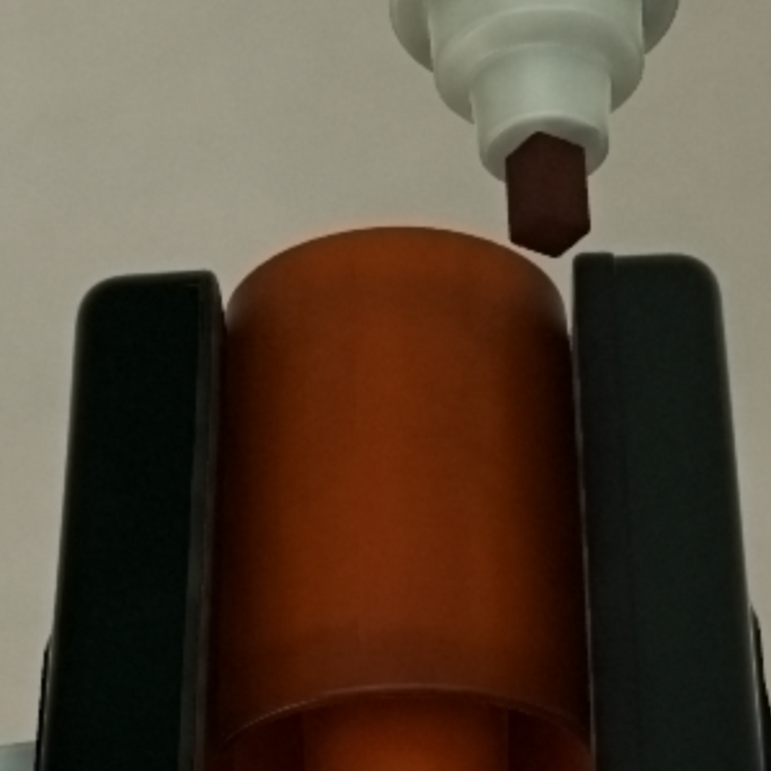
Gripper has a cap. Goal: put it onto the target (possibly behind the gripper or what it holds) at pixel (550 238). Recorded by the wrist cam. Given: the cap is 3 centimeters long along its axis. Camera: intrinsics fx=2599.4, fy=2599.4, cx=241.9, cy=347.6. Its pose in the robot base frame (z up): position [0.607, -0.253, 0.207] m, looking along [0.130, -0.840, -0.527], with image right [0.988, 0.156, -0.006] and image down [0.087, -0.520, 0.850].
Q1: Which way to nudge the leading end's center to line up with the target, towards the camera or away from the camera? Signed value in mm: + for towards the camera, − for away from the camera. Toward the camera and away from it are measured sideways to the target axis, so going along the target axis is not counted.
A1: -9

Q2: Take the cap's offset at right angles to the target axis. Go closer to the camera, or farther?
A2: Farther.

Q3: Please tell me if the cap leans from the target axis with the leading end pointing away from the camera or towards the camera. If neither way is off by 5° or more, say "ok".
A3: ok

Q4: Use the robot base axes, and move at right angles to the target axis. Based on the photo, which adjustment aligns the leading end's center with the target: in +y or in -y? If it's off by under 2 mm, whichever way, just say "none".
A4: -y

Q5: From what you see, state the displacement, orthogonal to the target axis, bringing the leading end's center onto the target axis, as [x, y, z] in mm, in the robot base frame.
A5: [10.9, -6.5, 0.0]

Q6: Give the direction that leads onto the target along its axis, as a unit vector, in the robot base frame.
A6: [0.00, 0.00, -1.00]

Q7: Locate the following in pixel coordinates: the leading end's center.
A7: [393, 319]

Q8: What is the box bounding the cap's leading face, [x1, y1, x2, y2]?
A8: [221, 221, 566, 407]

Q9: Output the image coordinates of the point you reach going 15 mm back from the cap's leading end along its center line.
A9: [400, 573]

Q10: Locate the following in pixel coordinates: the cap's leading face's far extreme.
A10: [402, 406]

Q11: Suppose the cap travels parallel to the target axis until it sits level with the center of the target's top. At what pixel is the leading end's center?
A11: [388, 154]
